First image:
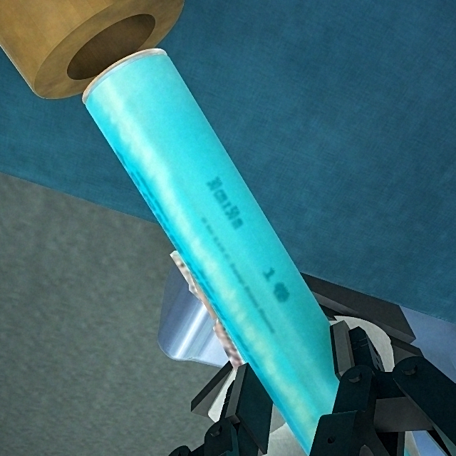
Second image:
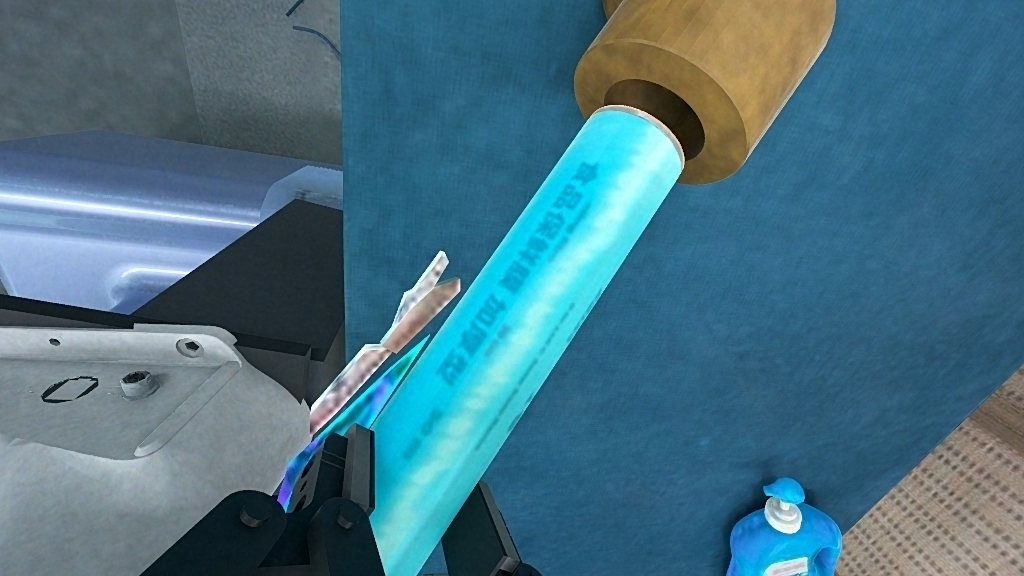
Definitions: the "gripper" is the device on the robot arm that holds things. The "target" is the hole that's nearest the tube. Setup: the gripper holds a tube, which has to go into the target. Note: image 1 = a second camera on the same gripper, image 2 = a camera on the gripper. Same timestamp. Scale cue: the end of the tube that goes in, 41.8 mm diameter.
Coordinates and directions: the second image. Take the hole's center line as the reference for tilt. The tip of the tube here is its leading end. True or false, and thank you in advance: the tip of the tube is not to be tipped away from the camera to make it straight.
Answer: True

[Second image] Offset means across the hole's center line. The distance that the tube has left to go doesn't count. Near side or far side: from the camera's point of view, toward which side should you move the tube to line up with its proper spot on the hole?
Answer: Far side

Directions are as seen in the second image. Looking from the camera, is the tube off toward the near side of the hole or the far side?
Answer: Near side

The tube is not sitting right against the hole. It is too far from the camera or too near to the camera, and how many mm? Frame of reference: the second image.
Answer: Too near to the camera, by 3.0 mm.
